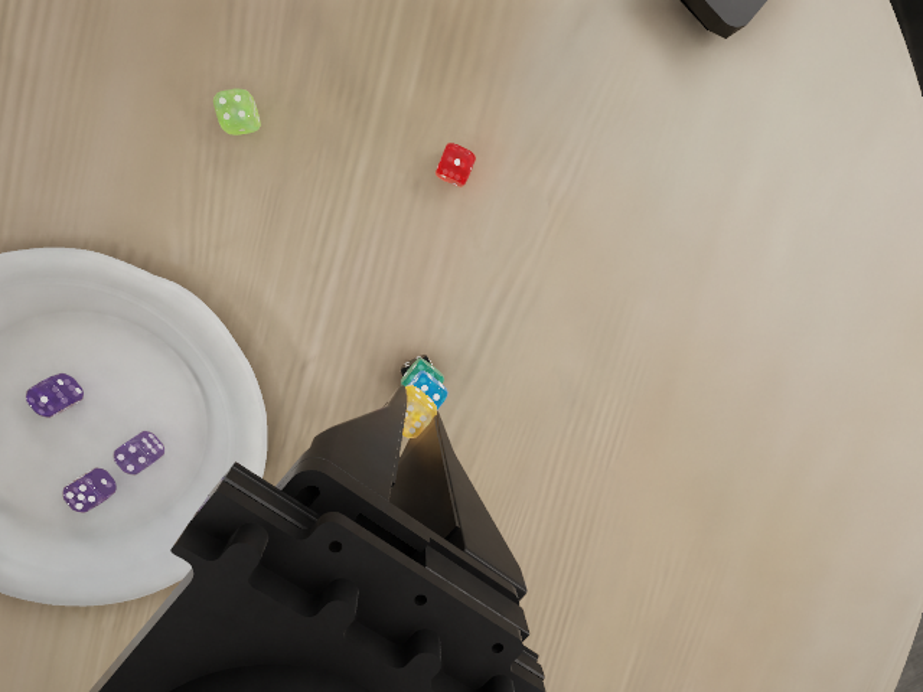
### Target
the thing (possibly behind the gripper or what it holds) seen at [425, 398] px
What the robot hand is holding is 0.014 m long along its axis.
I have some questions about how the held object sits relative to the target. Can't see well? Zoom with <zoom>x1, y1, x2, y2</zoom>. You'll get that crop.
<zoom>370, 310, 520, 460</zoom>
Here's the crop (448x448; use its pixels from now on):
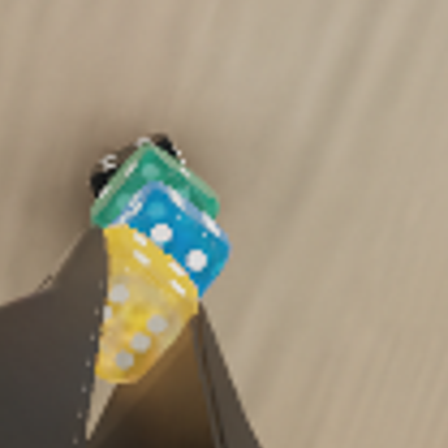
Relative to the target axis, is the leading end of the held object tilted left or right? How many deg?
Right, 2°
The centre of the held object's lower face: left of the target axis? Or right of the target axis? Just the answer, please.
Left
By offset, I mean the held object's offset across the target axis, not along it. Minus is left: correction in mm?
5.9 mm
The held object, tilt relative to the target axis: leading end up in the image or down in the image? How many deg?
Up, 7°
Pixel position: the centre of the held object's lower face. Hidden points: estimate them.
(121, 282)
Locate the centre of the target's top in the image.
(164, 263)
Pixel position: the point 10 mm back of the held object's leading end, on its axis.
(121, 313)
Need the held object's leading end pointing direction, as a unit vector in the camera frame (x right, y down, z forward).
[-0.09, -0.27, 0.96]
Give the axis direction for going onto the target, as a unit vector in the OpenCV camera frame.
[-0.12, -0.15, 0.98]
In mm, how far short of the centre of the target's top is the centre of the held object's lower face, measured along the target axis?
Unclear when looking along the axis: probably 0 to 19 mm. A look from the side would settle it.
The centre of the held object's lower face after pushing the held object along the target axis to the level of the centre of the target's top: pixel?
(120, 266)
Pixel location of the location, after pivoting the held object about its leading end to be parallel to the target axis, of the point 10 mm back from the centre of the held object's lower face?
(123, 303)
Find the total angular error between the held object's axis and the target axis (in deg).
7°
